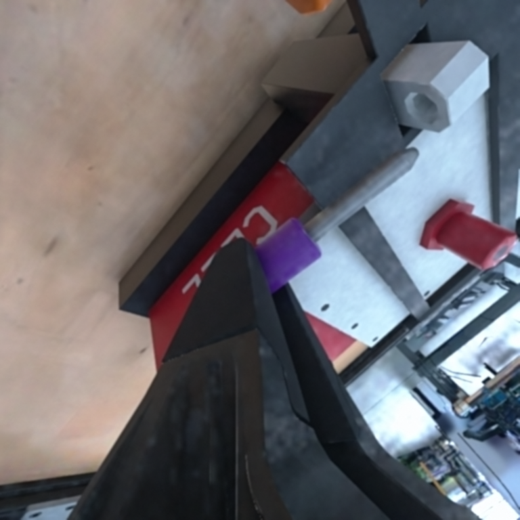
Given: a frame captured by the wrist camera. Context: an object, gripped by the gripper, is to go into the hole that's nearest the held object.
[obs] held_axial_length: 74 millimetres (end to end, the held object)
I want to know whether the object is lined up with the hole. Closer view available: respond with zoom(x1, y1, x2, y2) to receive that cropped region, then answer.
zoom(210, 0, 520, 310)
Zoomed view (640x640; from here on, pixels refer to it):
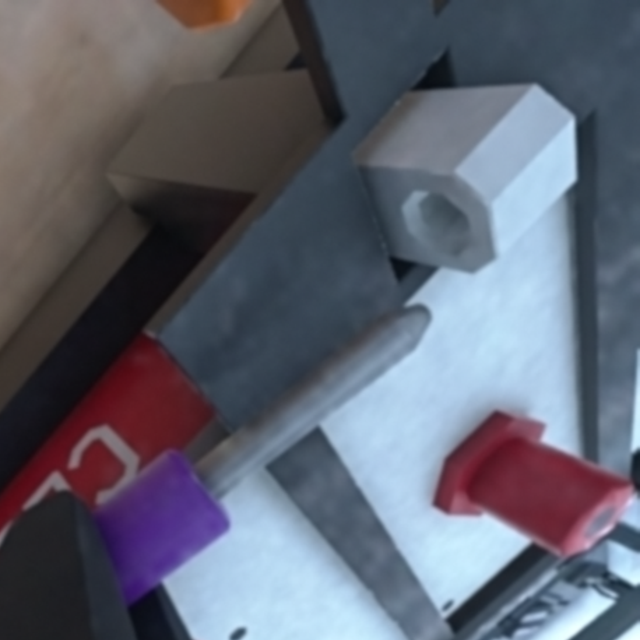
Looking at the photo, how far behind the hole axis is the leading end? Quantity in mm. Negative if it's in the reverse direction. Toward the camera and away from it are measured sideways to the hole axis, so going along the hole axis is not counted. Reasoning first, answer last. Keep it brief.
Leading end at [426, 310], hole at [437, 224]
Gap along the axis ≈ 10.9 mm
Pushed straight in, it lands at [498, 237]
Its miss has a component of 29.1 px toward the viewer
Scale that way ≈ 5.47 px/mm
Offset = 29.1 / 5.47 = 5.3 mm
Answer: -5.3
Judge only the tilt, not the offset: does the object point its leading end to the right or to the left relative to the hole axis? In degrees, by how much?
8 degrees right
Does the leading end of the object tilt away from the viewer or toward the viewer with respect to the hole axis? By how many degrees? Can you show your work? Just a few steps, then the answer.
If it were straight, the object would be seen about 65° from end-on
It's seen about 70° from end-on
Its tail end leans 70 - 65 = 5° away from the viewer, so its leading end points toward the viewer
Answer: 5 degrees toward
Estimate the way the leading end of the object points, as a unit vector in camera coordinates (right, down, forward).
[0.75, -0.60, -0.29]
